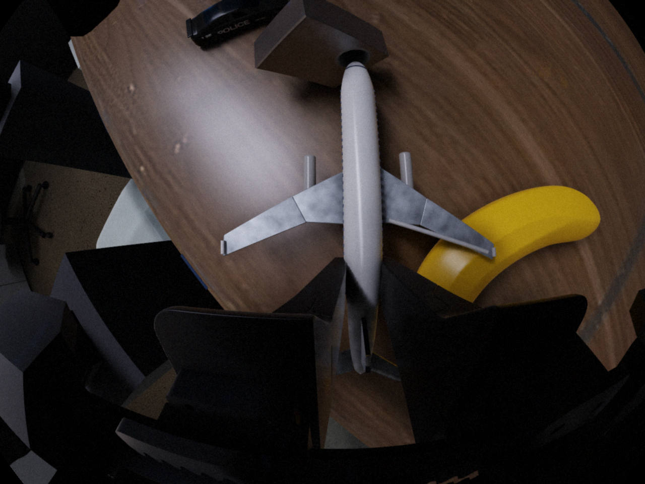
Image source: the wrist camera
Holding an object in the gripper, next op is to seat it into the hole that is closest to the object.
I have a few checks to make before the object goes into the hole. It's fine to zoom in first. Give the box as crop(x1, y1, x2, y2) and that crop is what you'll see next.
crop(290, 0, 430, 140)
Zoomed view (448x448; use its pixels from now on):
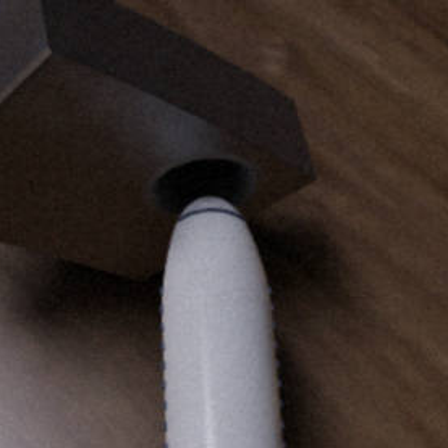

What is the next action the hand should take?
Tilt the object's back end 5 degrees right and 6 degrees to the far side, pivoting on its leading end. Then push it straight in.

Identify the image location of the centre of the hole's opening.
(204, 188)

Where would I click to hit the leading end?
(208, 201)

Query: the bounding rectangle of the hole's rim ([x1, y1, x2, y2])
[152, 158, 255, 215]

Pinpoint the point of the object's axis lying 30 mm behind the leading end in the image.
(222, 362)

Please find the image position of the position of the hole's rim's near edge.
(197, 159)

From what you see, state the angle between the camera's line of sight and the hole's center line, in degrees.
55 degrees

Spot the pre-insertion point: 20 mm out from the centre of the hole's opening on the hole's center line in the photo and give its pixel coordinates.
(227, 294)

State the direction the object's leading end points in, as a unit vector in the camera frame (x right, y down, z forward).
[-0.01, -1.00, 0.02]

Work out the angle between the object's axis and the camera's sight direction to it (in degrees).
50 degrees

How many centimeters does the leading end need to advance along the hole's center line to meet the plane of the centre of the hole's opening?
0.26 cm

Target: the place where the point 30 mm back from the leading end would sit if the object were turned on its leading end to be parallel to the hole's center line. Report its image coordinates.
(243, 369)

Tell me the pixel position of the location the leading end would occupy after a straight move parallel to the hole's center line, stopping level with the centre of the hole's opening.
(205, 188)
